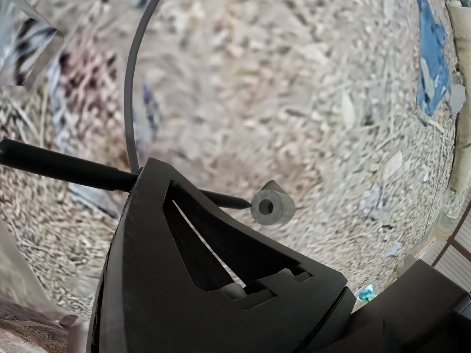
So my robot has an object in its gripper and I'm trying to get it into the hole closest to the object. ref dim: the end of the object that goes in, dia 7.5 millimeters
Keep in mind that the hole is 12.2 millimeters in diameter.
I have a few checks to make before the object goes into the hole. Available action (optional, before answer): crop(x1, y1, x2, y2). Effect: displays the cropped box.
crop(200, 160, 300, 260)
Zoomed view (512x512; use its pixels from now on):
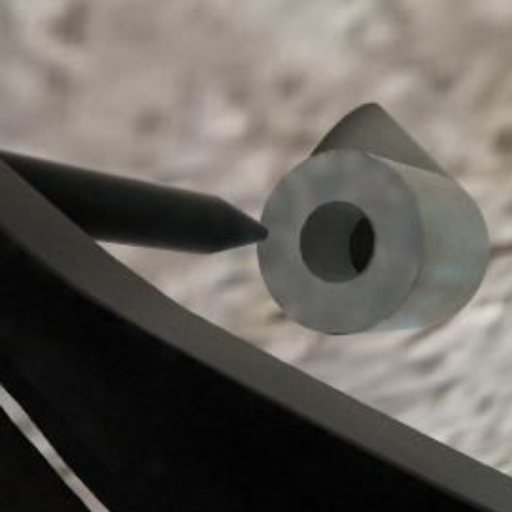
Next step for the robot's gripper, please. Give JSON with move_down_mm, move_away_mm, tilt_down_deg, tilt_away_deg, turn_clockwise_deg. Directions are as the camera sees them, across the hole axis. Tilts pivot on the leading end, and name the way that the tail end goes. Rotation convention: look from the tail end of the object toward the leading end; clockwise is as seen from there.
{"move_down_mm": 0.1, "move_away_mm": 0.0, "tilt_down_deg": 2, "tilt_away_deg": -5, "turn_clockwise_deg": 0}
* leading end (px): (269, 234)
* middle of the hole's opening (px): (336, 241)
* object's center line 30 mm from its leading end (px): (116, 209)
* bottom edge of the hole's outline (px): (331, 283)
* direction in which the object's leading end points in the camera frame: [0.61, 0.20, 0.76]
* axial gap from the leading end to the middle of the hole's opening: 20.6 mm
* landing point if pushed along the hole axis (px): (336, 241)
